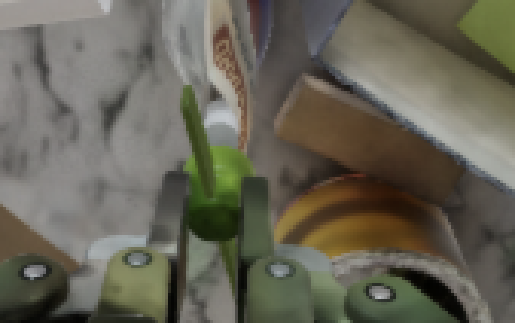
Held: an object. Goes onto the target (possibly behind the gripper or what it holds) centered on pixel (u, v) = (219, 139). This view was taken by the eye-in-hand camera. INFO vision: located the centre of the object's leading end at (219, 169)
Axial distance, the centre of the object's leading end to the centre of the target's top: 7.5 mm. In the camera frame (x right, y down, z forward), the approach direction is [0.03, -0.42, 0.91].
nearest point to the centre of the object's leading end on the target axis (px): (218, 152)
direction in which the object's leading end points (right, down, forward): [0.04, -0.58, 0.82]
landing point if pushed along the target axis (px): (220, 155)
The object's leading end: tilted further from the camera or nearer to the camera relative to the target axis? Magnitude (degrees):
nearer, 10.6°
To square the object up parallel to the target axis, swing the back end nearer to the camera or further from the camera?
nearer
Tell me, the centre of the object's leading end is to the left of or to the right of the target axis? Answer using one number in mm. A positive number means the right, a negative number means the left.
0
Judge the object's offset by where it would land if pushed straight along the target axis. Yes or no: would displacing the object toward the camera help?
Yes
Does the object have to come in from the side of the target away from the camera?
Yes
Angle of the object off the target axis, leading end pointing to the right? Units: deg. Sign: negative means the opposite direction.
0.1
